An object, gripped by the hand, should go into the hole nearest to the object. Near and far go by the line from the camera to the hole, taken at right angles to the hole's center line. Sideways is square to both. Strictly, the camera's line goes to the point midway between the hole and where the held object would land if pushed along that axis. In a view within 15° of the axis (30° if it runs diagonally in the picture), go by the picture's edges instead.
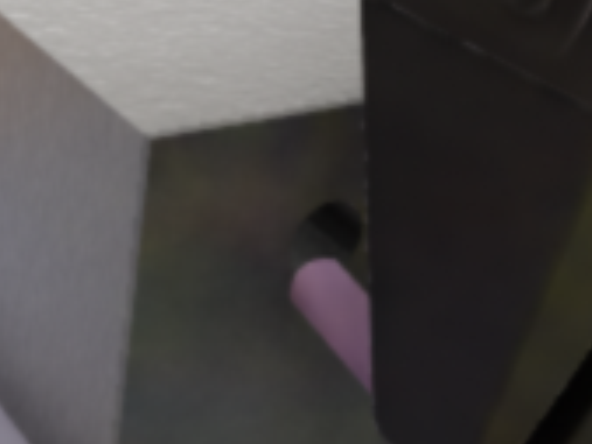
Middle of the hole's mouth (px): (326, 240)
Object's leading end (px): (311, 277)
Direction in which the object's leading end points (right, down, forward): [-0.42, -0.53, 0.74]
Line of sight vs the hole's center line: 48°
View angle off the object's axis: 50°
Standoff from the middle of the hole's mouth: 4.4 mm
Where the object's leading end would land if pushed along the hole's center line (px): (284, 255)
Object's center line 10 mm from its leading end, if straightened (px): (376, 333)
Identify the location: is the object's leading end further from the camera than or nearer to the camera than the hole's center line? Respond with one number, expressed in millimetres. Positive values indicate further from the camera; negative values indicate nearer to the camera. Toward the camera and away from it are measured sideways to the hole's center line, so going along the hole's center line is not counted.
-3.1
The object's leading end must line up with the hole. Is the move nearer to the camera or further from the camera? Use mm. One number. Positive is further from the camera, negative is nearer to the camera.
3.1
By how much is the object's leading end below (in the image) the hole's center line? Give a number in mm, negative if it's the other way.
3.6
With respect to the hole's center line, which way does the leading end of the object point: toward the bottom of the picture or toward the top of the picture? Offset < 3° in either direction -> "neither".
Up
